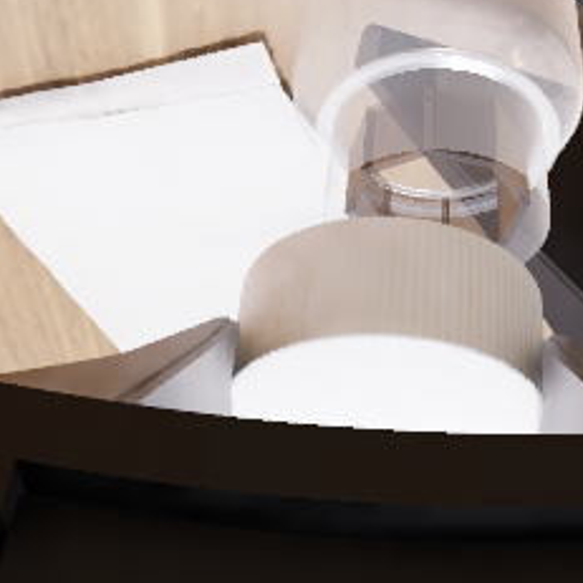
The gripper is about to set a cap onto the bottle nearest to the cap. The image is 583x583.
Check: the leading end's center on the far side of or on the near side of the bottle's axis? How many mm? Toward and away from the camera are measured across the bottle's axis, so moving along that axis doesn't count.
9.1 mm to the near side
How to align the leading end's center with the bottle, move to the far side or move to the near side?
Far side
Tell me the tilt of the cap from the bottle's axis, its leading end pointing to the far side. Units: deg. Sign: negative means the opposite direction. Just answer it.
0.3
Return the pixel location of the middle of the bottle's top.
(436, 209)
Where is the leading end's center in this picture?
(391, 307)
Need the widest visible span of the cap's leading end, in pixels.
300
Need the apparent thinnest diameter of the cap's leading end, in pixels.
169
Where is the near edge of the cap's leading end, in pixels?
(393, 215)
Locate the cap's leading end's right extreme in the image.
(541, 311)
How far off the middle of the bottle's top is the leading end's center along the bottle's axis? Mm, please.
25.2 mm
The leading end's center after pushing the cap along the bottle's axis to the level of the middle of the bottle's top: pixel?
(398, 166)
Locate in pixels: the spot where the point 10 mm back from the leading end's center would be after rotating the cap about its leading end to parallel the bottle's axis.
(388, 370)
